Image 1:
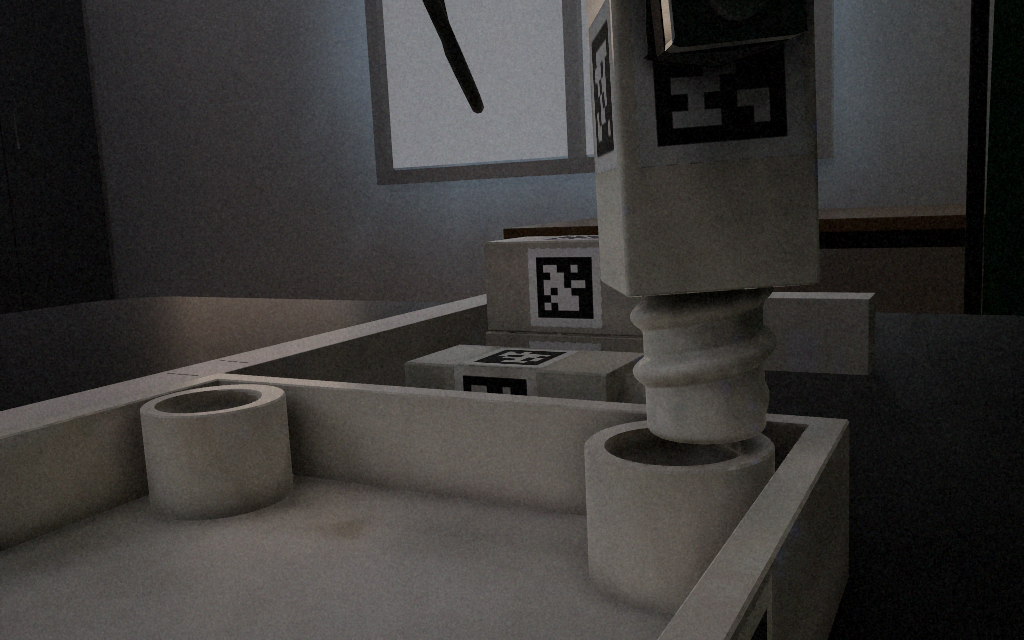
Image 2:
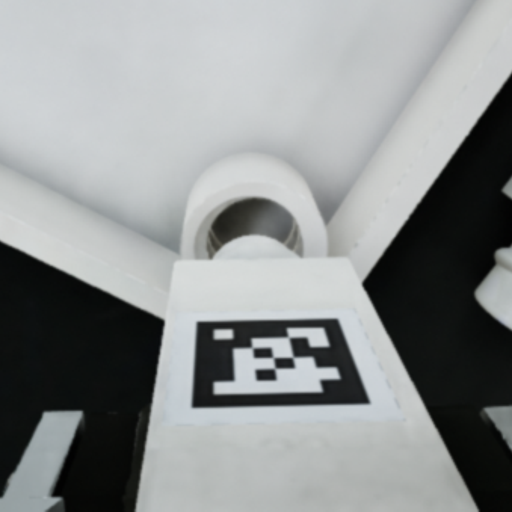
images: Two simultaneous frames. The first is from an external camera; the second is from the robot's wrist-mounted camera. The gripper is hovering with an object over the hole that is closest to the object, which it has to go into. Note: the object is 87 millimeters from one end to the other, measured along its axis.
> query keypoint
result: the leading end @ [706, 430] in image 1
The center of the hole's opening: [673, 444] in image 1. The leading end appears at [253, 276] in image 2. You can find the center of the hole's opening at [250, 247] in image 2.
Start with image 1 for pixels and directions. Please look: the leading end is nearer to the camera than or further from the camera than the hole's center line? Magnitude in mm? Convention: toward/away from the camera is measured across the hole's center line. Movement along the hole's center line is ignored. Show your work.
Image 1: leading end at [706, 430], hole at [673, 444]
Image 2: leading end at [253, 276], hole at [250, 247]
Let g be the gap along the axis, d the offset away from image 1's camera, and s the offset to the right in image 1
s ≈ 5.6 mm
In image 1 it looks 2.3 mm out along the axis: 0.96 g + 0.28 d - 0.01 s = 2.3
In image 2 it looks 0.0 mm across the axis (right is positive): 0.95 d - 0.31 s = 0.0
Solving: g = 1.9 mm, d = 1.8 mm
Answer: further, 1.8 mm

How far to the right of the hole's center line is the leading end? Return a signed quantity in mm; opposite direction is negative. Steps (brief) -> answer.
Leading end at [706, 430], hole at [673, 444]
Gap along the axis ≈ 1.9 mm
Pushed straight in, it lands at [706, 441]
Its miss has a component of 33.3 px to the right
Scale that way ≈ 5.9 px/mm
Offset = 33.3 / 5.9 = 5.6 mm
Answer: 5.6

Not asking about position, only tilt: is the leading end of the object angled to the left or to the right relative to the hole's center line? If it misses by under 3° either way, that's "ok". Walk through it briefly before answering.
Leading end at [706, 430]
50 mm back along its center line: [694, 137]
If it were straight, that would be at [701, 136]
The difference has a component of 6.3 px to the left
At about 6.19 px/mm, that's 6.3 / 6.19 = 1.0 mm
Its back end leans asin(1.0 / 50) = 1° that way, so its leading end points to the right
Answer: ok
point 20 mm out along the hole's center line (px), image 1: [670, 329]
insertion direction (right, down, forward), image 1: [0.05, 0.99, 0.14]
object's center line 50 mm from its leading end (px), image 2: [273, 419]
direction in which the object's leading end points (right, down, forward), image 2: [-0.02, -0.36, 0.93]
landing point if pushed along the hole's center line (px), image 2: [252, 272]

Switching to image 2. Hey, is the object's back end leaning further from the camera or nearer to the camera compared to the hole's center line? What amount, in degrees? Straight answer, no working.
nearer, 1°
